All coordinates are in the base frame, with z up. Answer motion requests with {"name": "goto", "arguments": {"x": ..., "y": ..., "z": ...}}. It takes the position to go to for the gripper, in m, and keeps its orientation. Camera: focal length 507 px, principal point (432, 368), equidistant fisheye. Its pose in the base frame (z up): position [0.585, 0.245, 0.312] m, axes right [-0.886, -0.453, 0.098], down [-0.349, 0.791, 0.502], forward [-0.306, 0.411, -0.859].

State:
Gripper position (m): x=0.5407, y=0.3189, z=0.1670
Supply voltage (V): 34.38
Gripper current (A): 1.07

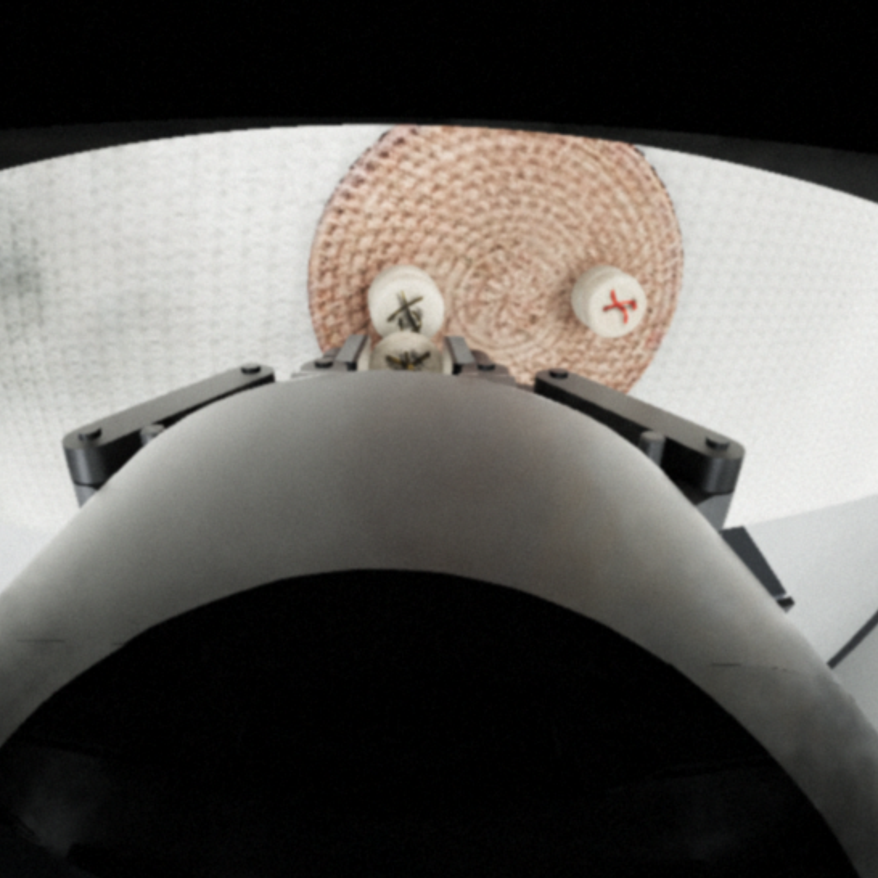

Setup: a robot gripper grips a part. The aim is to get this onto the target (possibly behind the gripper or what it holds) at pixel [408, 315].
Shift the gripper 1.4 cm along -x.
{"name": "goto", "arguments": {"x": 0.5267, "y": 0.3189, "z": 0.1670}}
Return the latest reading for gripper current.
1.07 A
